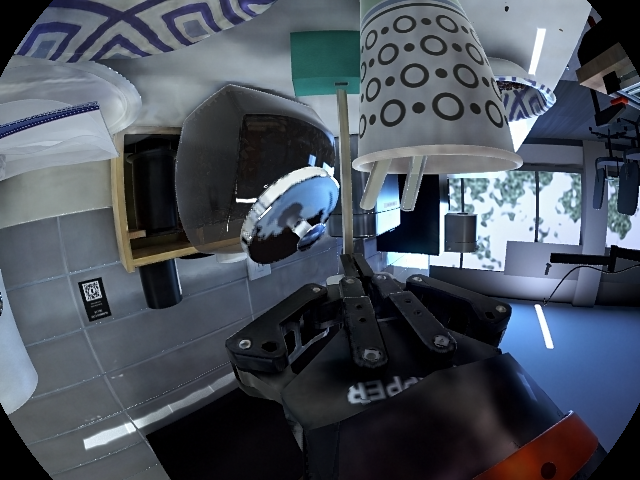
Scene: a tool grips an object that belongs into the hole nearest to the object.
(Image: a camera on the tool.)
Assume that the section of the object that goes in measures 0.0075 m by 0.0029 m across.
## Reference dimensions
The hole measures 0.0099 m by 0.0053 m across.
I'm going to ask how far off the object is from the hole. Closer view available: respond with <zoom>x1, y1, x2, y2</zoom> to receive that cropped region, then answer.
<zoom>270, 50, 370, 150</zoom>
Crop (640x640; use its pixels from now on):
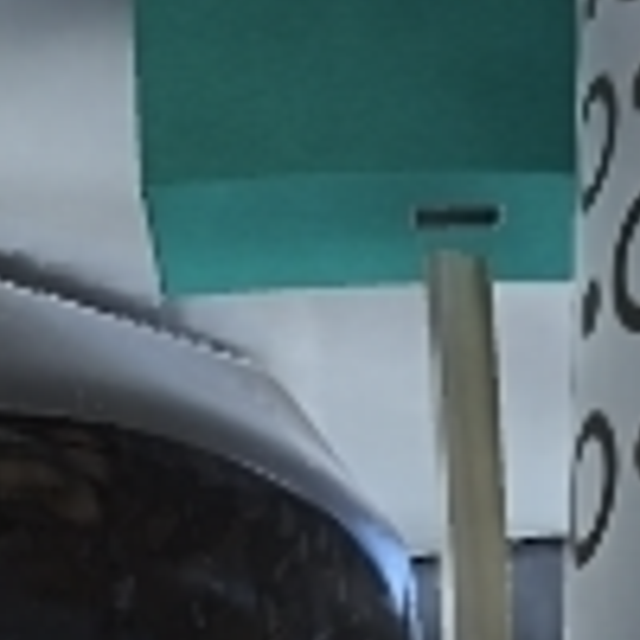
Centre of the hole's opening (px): (456, 217)
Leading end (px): (457, 258)
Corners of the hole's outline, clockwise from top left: (415, 208), (501, 207), (496, 226), (412, 227)
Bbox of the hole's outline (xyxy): [412, 207, 501, 227]
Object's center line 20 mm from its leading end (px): (467, 415)
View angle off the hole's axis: 64 degrees
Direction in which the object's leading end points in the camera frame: [-0.04, -0.99, -0.15]
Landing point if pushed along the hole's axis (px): (452, 206)
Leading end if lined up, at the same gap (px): (461, 268)

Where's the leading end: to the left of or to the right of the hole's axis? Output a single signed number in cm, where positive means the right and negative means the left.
0.0

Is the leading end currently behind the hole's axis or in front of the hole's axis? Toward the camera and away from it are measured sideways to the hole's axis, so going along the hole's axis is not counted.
In front

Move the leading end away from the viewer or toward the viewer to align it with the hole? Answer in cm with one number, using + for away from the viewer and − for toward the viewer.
0.3

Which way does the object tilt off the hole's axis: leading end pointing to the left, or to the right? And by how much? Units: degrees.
1 degree right

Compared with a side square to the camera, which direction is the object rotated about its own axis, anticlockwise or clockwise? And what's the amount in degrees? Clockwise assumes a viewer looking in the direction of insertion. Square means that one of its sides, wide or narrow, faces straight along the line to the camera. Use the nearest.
Can't tell exactly from this view: probably between 35 degrees clockwise and 10 degrees anticlockwise. I'd look again from closer, or from another side.

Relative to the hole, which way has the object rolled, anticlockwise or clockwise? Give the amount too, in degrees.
Unclear from this view: somewhere between 38 degrees clockwise and 7 degrees anticlockwise. A closer look or another angle would help.
